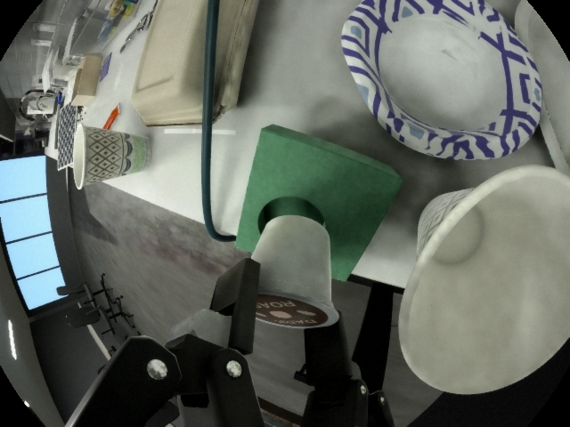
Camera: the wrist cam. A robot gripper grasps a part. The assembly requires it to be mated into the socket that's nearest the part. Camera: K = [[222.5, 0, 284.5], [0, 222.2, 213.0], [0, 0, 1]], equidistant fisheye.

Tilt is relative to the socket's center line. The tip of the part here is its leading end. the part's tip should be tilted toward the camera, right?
no
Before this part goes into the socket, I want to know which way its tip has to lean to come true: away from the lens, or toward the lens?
Away from the lens
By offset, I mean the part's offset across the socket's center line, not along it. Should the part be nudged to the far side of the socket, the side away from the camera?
Yes
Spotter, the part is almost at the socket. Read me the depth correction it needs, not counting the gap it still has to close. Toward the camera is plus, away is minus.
-4.0 mm
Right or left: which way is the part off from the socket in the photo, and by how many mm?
Right, 4.6 mm
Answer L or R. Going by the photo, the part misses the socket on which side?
R
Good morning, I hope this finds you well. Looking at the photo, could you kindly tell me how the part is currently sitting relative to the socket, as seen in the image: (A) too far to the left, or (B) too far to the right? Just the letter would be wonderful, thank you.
B
